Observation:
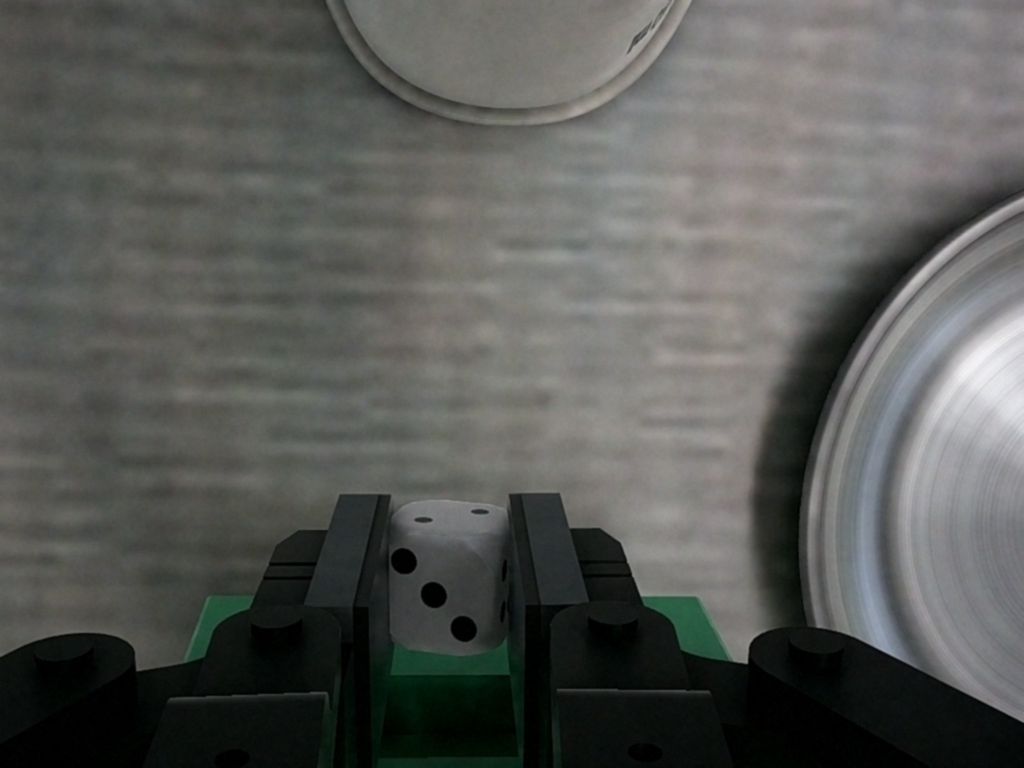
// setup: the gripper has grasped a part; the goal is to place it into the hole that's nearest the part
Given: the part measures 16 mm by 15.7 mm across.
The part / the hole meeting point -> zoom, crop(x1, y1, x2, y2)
crop(290, 398, 660, 768)
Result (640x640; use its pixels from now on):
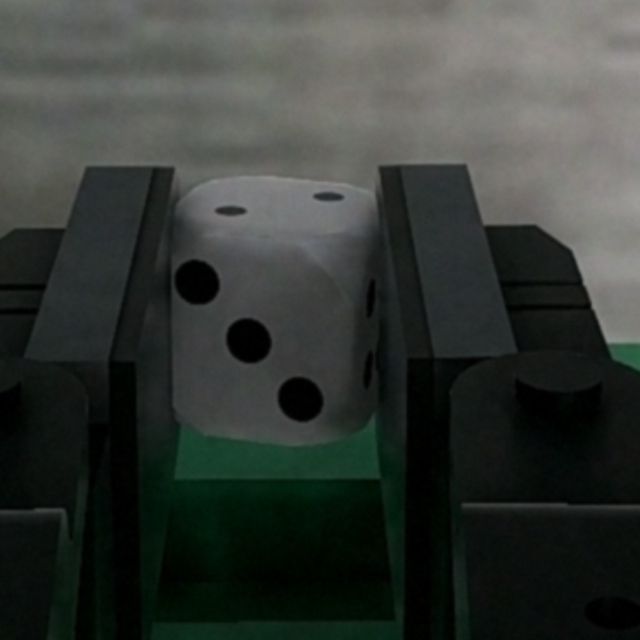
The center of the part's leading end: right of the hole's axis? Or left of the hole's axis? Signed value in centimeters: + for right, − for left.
-0.04
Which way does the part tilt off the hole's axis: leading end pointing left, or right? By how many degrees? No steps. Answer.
0°
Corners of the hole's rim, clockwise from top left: (140, 479), (401, 478), (427, 620), (131, 623)
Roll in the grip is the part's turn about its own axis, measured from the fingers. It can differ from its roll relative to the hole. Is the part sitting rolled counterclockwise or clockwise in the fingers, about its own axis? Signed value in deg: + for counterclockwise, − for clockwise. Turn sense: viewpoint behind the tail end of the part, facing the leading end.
-15
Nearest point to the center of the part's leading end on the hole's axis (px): (280, 403)
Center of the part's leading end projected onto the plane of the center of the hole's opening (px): (270, 549)
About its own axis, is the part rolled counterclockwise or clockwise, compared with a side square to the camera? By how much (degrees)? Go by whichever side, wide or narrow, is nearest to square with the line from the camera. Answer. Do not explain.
Clockwise, 15°
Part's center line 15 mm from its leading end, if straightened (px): (280, 222)
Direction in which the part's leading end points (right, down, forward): [-0.04, 0.98, 0.18]
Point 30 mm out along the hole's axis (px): (286, 183)
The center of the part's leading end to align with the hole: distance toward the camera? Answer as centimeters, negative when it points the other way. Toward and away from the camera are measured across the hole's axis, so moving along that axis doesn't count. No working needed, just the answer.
-0.06
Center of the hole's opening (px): (275, 545)
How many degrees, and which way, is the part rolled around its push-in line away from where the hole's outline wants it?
18° clockwise.
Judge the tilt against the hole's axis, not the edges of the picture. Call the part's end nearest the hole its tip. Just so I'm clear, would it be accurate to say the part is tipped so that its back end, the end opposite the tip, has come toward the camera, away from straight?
No
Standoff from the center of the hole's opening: 1.22 cm
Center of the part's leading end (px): (275, 406)
